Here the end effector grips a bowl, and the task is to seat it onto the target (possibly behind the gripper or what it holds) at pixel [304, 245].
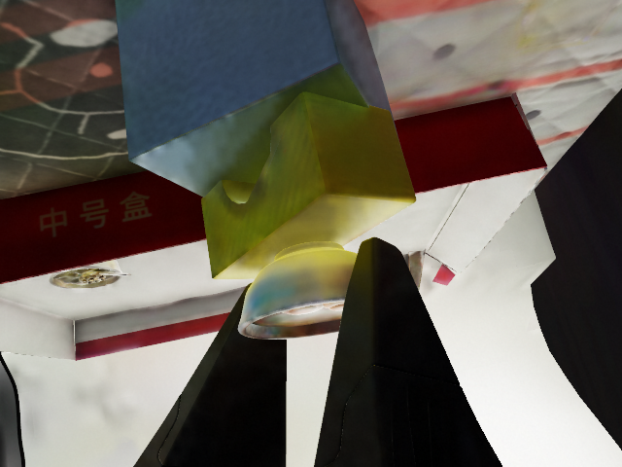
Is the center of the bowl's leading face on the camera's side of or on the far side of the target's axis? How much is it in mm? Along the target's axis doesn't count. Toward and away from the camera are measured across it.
far side, 2 mm
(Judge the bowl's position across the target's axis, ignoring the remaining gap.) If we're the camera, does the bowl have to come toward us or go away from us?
toward us
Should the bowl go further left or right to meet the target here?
left
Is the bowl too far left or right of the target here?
right
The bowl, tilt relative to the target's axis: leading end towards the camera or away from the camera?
away
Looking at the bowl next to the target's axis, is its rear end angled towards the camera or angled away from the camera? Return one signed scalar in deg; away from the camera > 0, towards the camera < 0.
-2
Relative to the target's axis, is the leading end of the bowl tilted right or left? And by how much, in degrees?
right, 3°
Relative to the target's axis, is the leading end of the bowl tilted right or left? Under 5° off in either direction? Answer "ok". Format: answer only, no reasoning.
ok
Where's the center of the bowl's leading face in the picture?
(309, 253)
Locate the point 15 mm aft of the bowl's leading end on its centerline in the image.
(317, 307)
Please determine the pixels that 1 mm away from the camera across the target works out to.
1.2
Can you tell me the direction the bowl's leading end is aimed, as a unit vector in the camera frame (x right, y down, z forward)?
[-0.15, -0.92, 0.37]
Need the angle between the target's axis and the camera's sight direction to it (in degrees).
72°
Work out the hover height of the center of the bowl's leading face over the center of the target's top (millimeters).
2 mm
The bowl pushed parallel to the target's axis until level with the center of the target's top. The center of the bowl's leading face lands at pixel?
(307, 247)
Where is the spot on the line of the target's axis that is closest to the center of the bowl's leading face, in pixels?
(306, 252)
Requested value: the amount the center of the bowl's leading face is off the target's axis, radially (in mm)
2 mm
